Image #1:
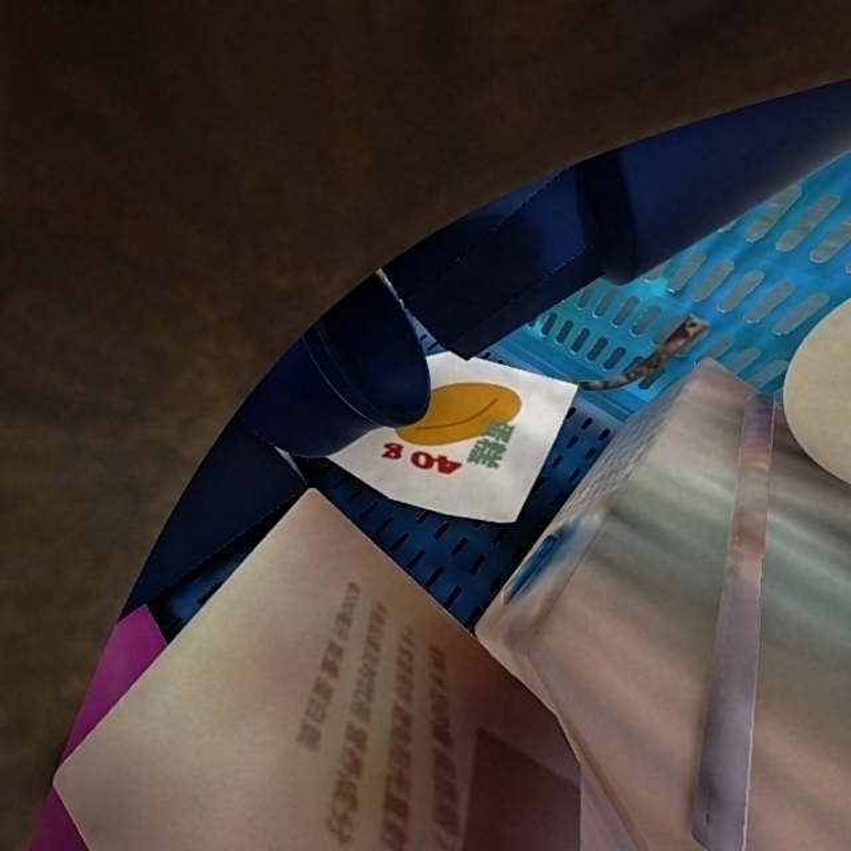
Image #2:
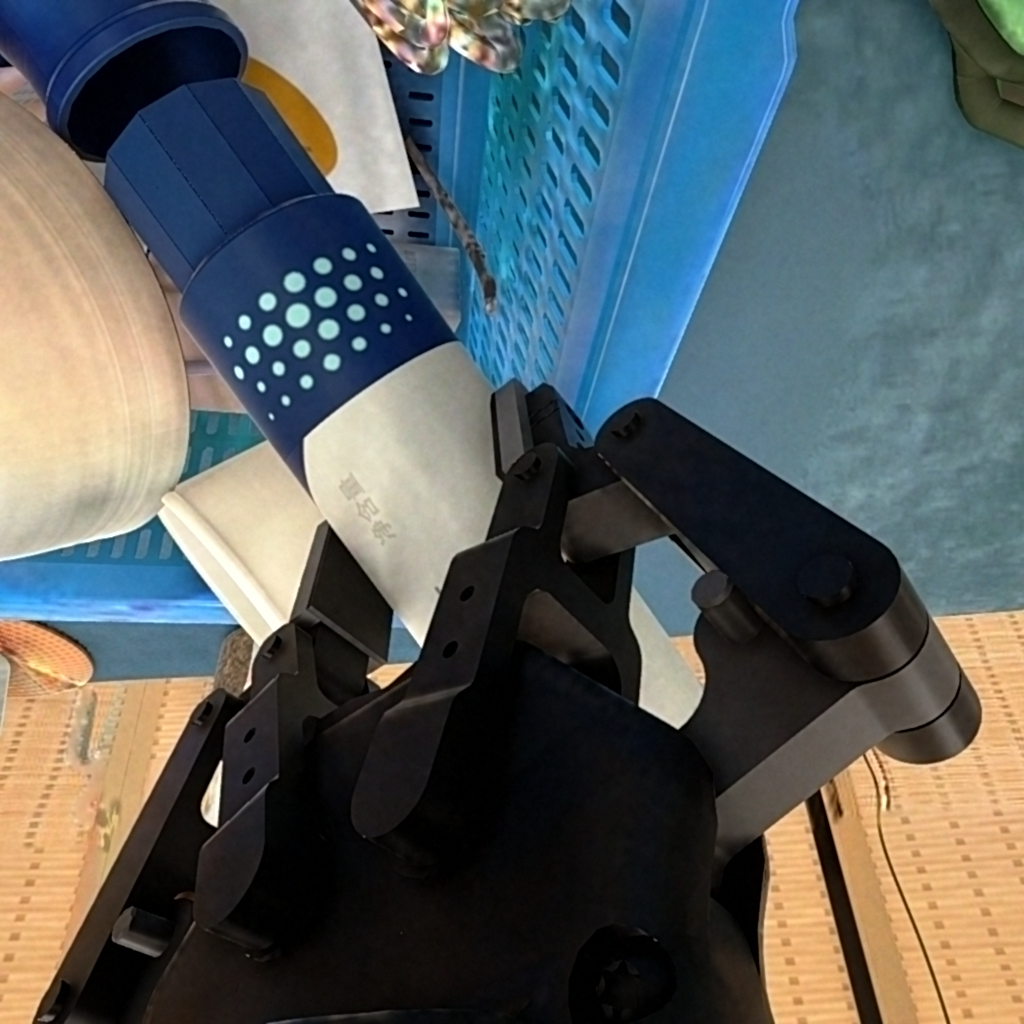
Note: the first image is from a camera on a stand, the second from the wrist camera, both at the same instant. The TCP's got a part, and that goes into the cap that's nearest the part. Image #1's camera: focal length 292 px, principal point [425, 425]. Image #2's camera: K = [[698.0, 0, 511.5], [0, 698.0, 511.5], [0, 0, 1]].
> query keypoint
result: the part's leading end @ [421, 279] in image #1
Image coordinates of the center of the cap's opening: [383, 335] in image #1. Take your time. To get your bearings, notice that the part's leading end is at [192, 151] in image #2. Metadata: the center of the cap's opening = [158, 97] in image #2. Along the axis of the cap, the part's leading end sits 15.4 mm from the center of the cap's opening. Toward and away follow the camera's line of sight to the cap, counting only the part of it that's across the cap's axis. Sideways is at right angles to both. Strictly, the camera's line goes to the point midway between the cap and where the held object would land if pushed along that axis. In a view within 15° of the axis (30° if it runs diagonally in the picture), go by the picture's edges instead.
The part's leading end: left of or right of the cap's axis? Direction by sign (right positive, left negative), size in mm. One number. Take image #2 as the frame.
-0.8
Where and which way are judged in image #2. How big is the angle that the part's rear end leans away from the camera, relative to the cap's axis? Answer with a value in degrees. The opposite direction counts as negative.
-8
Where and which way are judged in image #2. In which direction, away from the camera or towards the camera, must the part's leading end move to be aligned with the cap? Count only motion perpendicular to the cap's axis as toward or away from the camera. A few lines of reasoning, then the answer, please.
Image #2: leading end at [192, 151], cap at [158, 97]
Image #1: leading end at [421, 279], cap at [383, 335]
Let g be the gap along the axis, d the offset away from image #2's camera, and s the offset to the right in image #2
s ≈ -0.8 mm
In image #2 it looks 11.3 mm out along the axis: 0.91 g + 0.42 d = 11.3
In image #1 it looks -6.2 mm across the axis (down is positive): 1.0 d + 0.02 s = -6.2
Solving: g = 15.3 mm, d = -6.2 mm
Answer: Away
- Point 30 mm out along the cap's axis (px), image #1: [495, 271]
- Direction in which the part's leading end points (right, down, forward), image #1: [-0.78, 0.43, 0.46]
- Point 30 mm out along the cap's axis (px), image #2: [242, 215]
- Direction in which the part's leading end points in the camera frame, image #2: [-0.58, -0.81, -0.08]
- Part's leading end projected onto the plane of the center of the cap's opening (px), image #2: [146, 86]
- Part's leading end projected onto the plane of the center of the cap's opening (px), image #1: [369, 312]
